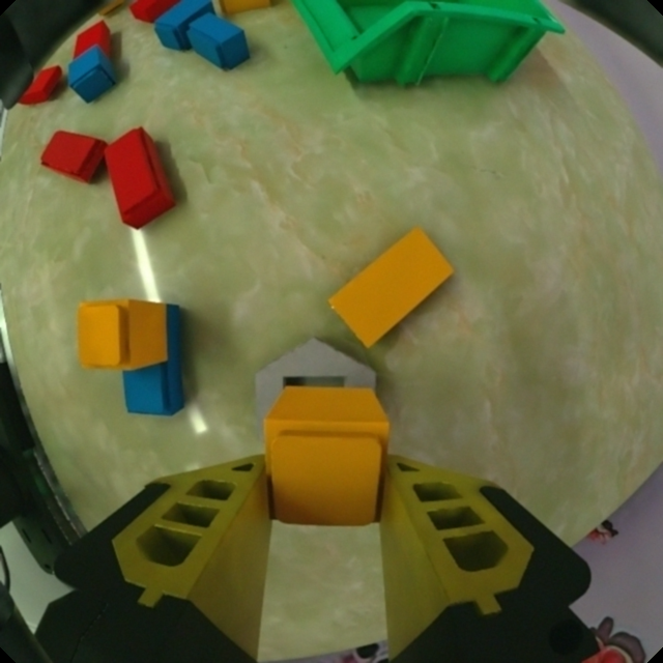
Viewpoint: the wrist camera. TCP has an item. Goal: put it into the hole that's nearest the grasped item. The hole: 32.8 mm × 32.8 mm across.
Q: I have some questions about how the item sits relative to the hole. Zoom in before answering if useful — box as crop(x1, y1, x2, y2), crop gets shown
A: crop(210, 330, 440, 560)
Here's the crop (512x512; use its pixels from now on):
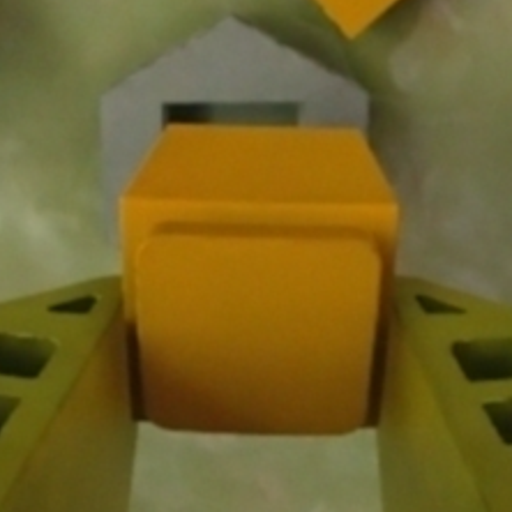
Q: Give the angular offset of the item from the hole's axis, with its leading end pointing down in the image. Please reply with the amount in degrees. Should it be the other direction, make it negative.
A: -1
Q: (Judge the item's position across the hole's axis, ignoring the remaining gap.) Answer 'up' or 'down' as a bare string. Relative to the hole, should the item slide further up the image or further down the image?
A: down
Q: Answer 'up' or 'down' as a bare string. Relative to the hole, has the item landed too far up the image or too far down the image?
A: up
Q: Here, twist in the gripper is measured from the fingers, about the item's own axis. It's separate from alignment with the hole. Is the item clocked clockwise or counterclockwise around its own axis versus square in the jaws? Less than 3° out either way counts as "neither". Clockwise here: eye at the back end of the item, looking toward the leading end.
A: neither
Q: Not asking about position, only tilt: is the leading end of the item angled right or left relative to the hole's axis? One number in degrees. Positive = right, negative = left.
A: 3
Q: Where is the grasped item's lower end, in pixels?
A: [261, 216]
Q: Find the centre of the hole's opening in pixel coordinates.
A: [234, 171]
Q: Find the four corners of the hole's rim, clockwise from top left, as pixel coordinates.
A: [161, 102], [305, 100], [305, 235], [166, 238]
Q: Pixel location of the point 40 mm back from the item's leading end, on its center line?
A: [256, 332]
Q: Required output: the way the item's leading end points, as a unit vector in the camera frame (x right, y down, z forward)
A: [0.00, -0.05, 1.00]
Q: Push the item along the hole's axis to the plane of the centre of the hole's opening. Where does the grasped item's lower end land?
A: [253, 154]
